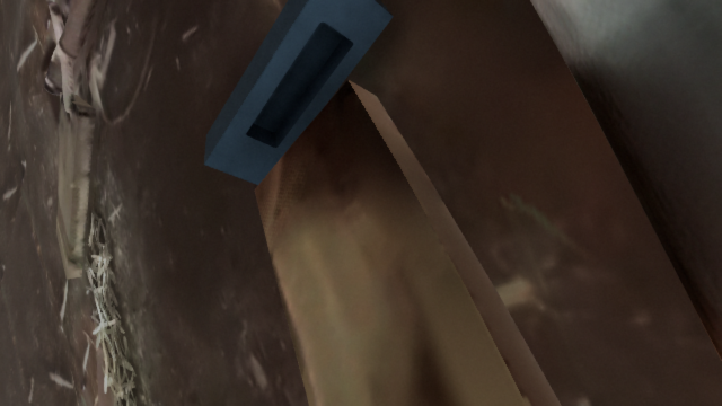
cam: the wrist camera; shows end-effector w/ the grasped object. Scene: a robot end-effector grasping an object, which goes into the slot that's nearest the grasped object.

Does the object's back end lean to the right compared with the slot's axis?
yes

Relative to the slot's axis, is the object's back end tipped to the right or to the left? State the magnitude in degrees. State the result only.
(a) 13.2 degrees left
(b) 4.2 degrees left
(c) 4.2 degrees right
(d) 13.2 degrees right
c

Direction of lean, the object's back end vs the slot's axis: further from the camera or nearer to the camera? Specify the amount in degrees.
7.0 degrees further

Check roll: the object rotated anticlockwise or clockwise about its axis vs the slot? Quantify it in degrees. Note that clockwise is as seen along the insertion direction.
1.4 degrees clockwise

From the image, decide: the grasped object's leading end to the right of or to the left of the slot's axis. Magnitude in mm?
0.6 mm right

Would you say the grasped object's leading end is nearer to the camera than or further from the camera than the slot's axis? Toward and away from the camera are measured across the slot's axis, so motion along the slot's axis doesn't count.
further

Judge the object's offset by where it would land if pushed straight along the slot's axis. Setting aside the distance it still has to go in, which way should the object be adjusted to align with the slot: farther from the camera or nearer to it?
Nearer

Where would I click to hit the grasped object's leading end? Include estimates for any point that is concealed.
[310, 144]

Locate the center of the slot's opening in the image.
[296, 91]

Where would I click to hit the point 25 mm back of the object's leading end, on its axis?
[327, 194]

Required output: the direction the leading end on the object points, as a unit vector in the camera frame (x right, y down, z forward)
[-0.31, -0.75, 0.58]

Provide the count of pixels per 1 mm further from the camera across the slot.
2.1

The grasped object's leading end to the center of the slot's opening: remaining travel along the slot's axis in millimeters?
36.0 mm

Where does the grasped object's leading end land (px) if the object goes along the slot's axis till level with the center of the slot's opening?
[299, 96]

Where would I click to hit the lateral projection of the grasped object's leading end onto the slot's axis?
[307, 139]

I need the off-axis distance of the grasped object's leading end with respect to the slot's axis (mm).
2.4

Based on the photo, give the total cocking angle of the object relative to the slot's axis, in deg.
8.2
